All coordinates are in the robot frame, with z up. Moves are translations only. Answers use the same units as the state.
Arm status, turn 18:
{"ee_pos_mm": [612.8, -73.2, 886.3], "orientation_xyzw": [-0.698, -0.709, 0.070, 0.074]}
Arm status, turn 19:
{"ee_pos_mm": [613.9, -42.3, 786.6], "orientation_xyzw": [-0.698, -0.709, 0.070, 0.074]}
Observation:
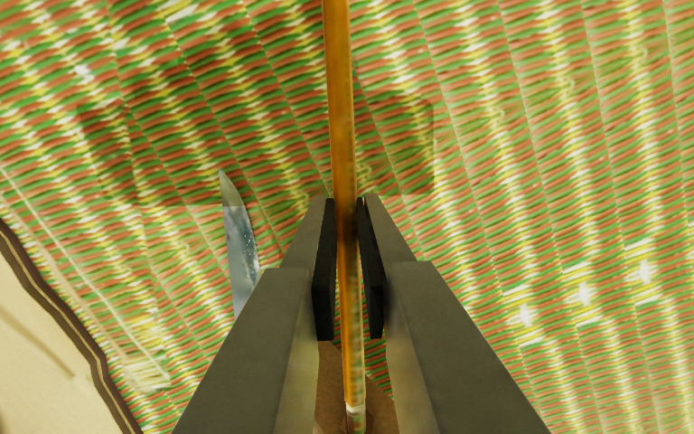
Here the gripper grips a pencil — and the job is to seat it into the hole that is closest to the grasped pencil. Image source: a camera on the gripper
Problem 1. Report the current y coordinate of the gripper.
-42.3

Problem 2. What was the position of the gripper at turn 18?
[612.8, -73.2, 886.3]
